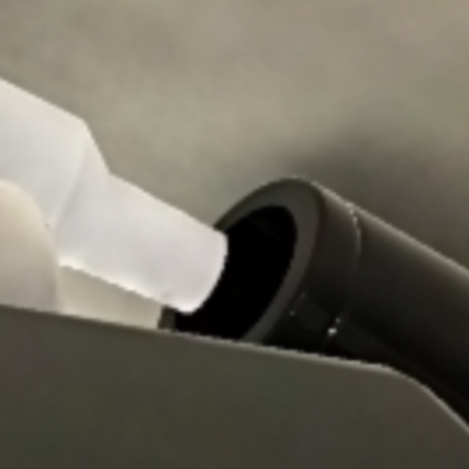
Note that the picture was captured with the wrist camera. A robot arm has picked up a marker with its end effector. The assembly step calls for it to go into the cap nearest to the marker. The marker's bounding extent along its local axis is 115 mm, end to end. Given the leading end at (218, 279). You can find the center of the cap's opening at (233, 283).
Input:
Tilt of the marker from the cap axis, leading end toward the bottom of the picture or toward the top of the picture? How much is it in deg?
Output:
Up, 8°
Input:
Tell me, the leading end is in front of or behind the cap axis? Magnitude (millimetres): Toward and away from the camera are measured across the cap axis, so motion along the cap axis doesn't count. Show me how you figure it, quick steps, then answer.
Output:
Leading end at (218, 279), cap at (233, 283)
Gap along the axis ≈ 1.0 mm
Pushed straight in, it lands at (230, 287)
Its miss has a component of 0.4 px away from the viewer
Scale that way ≈ 7.5 px/mm
Offset = 0.4 / 7.5 = 0.1 mm
Answer: Behind, 0.1 mm
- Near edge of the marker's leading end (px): (231, 289)
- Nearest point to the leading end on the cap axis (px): (221, 275)
